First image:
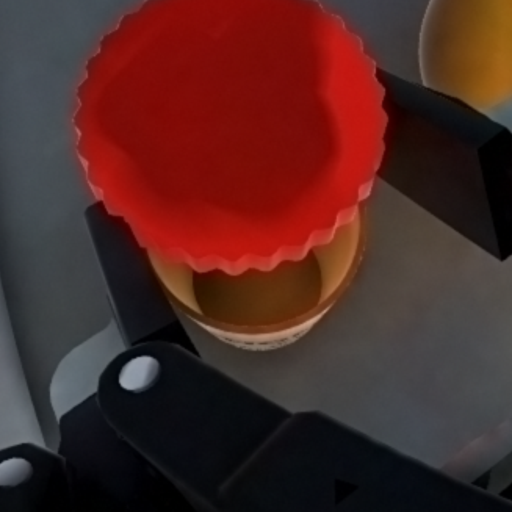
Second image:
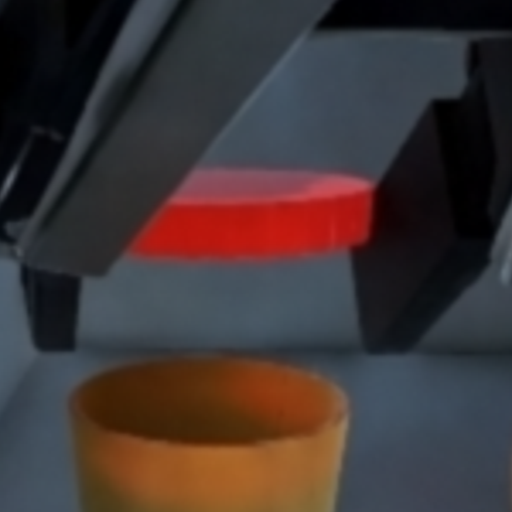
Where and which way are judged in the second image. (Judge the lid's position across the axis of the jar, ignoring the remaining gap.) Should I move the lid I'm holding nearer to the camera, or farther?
I should move it nearer.
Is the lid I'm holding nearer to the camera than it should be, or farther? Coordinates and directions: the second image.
It's farther than it should be.
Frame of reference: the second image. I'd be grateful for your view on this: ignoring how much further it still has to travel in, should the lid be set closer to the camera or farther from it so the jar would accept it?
closer
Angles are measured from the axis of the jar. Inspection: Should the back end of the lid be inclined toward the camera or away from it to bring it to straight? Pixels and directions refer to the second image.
The back end should be inclined 2° toward the camera.
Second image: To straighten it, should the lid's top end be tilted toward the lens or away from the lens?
Toward the lens, 2 degrees.
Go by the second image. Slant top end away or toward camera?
toward
